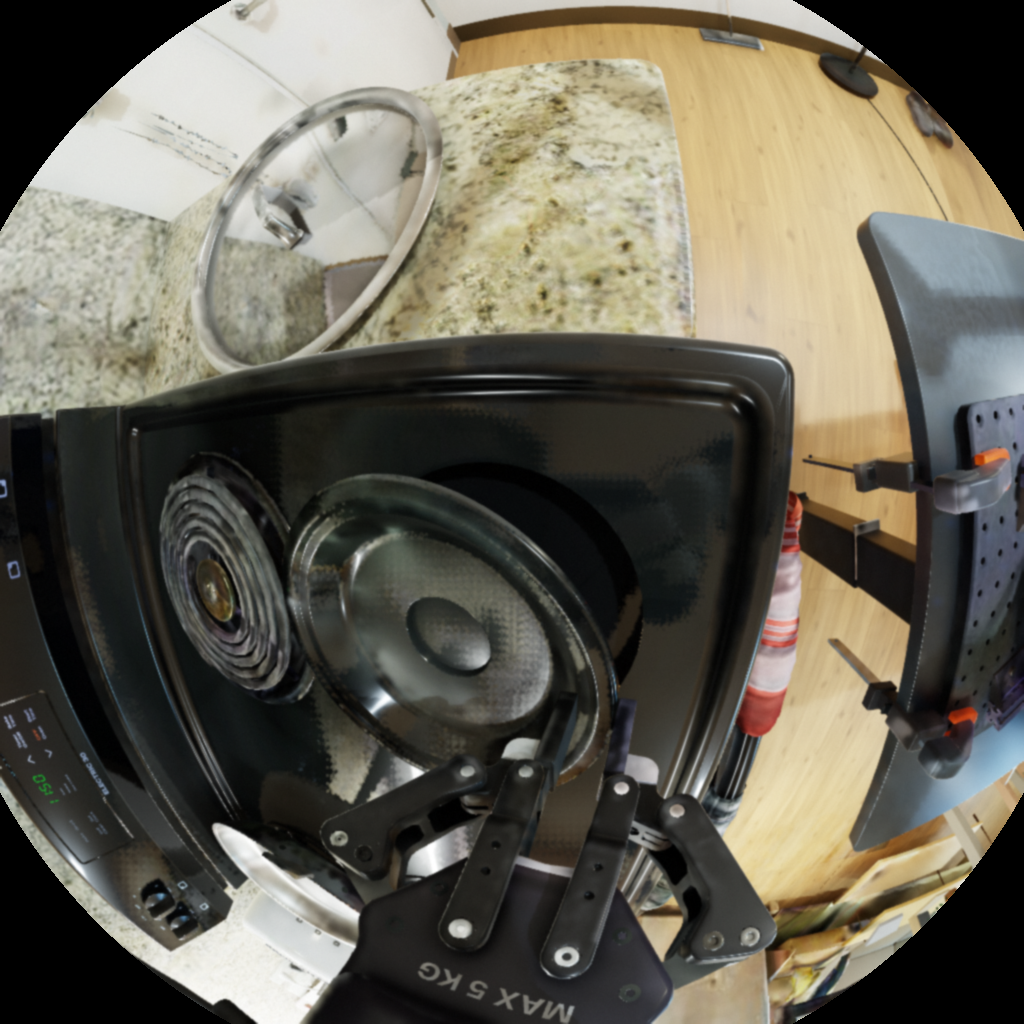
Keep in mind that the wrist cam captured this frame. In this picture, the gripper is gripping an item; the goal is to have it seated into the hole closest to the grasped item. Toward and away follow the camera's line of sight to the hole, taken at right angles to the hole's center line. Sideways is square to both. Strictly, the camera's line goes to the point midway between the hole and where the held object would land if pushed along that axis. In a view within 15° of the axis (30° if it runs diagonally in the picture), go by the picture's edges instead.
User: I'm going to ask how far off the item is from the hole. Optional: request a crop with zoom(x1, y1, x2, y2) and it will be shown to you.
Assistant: zoom(280, 390, 850, 960)
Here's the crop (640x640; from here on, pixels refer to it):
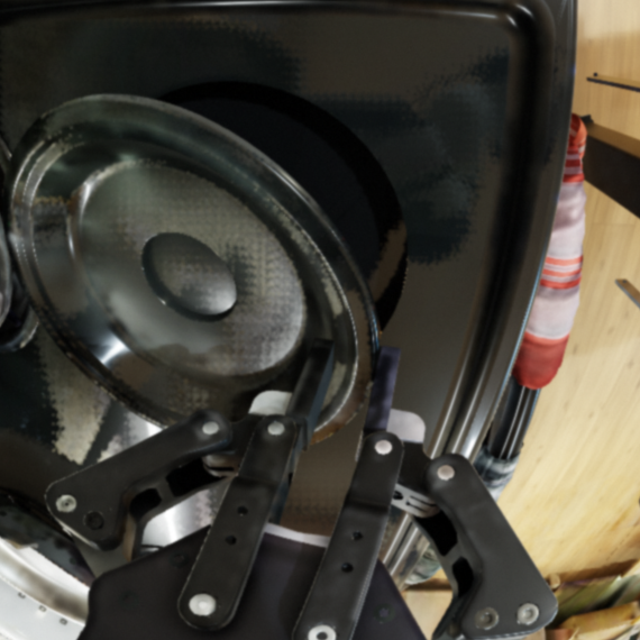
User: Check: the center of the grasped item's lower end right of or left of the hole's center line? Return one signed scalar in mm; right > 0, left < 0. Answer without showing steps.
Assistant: -9.0
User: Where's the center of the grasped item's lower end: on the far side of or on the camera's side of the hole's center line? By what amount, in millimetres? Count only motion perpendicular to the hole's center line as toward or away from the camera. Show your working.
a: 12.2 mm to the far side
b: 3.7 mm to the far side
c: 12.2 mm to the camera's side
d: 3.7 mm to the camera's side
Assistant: Leading end at [191, 274], hole at [231, 254]
Gap along the axis ≈ 17.5 mm
Pushed straight in, it lands at [205, 258]
Its miss has a component of 20.3 px away from the camera
Scale that way ≈ 1.67 px/mm
Offset = 20.3 / 1.67 = 12.2 mm
Answer: a
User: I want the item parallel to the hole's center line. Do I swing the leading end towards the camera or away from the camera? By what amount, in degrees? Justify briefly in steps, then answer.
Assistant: Leading end at [191, 274]
30 mm back along its center line: [159, 311]
If it were straight, that would be at [163, 304]
The difference has a component of 9.0 px away from the camera
At about 1.71 px/mm, that's 9.0 / 1.71 = 5.3 mm
Its back end leans asin(5.3 / 30) = 10° that way, so its leading end points towards the camera
Answer: away, 10°
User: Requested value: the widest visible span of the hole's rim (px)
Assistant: 332 px
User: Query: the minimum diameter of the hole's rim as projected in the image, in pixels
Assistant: 289 px
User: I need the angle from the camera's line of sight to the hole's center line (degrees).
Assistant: 31°
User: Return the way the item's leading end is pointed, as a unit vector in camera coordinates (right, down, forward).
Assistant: [0.34, -0.31, 0.89]
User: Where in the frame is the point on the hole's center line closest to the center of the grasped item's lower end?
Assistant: [219, 270]
